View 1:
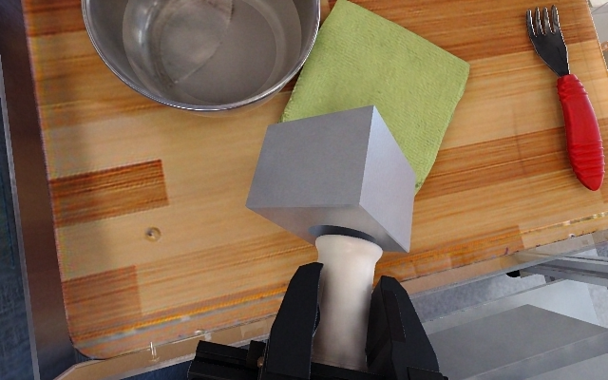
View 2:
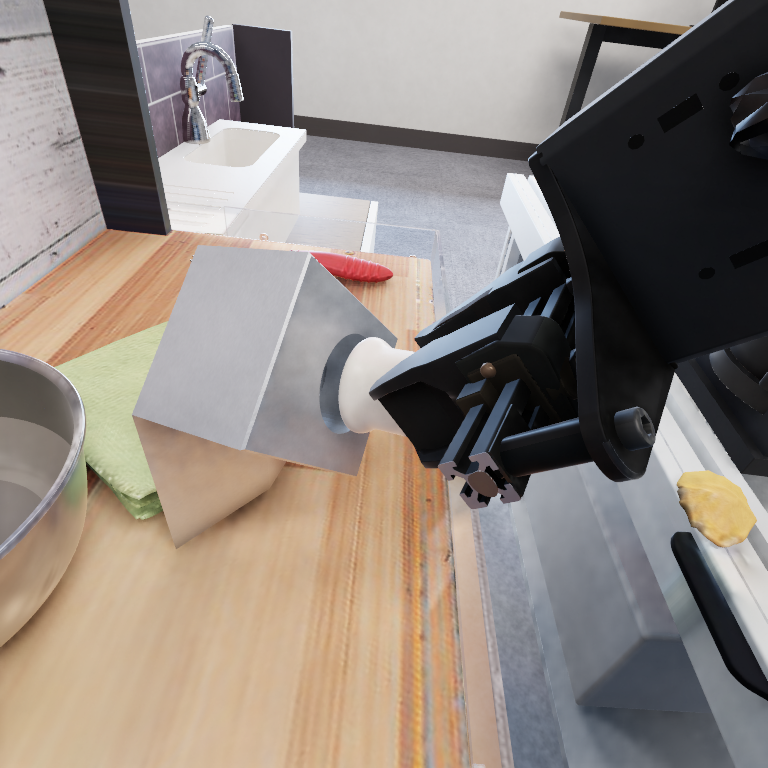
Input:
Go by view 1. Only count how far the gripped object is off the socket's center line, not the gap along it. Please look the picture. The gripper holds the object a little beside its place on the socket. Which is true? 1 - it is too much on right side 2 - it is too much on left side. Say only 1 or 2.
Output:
1

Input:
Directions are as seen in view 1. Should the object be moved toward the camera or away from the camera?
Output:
toward the camera

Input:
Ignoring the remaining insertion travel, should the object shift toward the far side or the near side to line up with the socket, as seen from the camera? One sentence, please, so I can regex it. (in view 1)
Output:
It should shift toward the near side.

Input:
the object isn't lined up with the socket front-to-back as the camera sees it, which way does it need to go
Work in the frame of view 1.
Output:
forward, toward the camera
